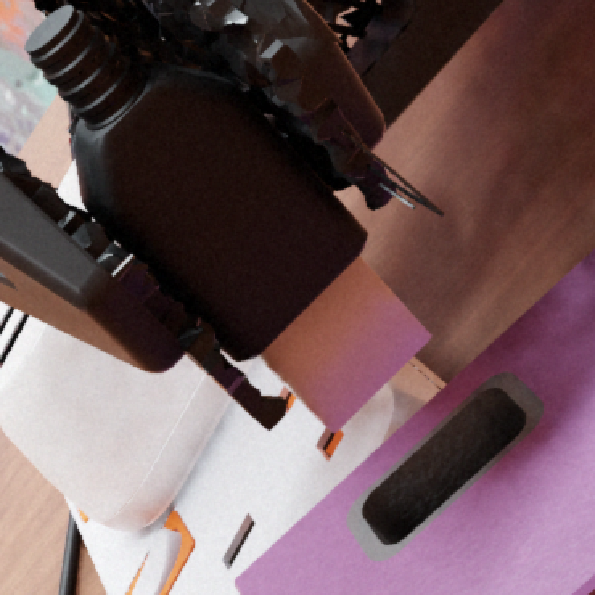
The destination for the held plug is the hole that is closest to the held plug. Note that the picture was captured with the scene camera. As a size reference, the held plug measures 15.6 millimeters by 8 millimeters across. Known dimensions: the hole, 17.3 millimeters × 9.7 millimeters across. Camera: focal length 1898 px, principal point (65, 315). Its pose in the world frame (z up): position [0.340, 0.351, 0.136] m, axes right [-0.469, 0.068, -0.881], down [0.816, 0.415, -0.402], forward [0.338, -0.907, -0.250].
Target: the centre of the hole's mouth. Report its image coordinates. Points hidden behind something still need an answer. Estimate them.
(442, 465)
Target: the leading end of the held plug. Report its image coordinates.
(373, 377)
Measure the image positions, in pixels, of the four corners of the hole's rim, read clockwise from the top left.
(355, 506), (493, 380), (534, 420), (388, 553)
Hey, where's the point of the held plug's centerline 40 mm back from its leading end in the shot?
(76, 57)
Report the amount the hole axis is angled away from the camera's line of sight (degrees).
59°
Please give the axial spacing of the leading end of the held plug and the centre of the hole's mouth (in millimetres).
12.0 mm
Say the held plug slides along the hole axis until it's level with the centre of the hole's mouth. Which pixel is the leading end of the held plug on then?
(456, 462)
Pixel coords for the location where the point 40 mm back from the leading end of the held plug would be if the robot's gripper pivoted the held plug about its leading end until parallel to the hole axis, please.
(61, 60)
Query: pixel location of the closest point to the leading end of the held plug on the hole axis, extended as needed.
(358, 380)
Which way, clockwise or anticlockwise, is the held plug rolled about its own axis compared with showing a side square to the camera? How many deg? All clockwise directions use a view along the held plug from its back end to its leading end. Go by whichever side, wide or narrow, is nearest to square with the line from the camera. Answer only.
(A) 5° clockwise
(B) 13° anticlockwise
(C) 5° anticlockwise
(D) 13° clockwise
C
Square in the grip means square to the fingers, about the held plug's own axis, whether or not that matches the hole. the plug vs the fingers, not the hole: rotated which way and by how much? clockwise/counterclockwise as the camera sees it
clockwise, 2°
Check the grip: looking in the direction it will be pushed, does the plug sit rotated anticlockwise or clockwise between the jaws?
It sits rotated clockwise between the jaws.
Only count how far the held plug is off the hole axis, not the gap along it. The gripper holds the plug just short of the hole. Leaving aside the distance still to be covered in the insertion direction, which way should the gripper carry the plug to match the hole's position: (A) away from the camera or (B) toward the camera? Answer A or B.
A
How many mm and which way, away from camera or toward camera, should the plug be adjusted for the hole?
1.4 mm away from the camera.
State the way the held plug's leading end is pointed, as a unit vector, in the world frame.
[0.36, -0.05, -0.93]
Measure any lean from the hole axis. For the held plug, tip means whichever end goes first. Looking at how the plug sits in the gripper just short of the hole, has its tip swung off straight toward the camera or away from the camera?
Its tip has swung 3° away from the camera.
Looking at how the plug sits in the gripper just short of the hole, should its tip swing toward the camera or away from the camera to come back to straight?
Its tip should swing 3° toward the camera.
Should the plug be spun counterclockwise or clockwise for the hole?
Clockwise
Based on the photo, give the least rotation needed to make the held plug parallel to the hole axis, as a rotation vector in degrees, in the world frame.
[3, 2, 1]
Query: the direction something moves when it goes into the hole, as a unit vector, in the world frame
[0.33, 0.00, -0.95]
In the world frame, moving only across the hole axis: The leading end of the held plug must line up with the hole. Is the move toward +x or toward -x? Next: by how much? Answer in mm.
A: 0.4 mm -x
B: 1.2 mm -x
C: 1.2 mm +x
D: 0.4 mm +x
C
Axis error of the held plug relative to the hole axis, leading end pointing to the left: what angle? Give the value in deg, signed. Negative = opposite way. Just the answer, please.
+1
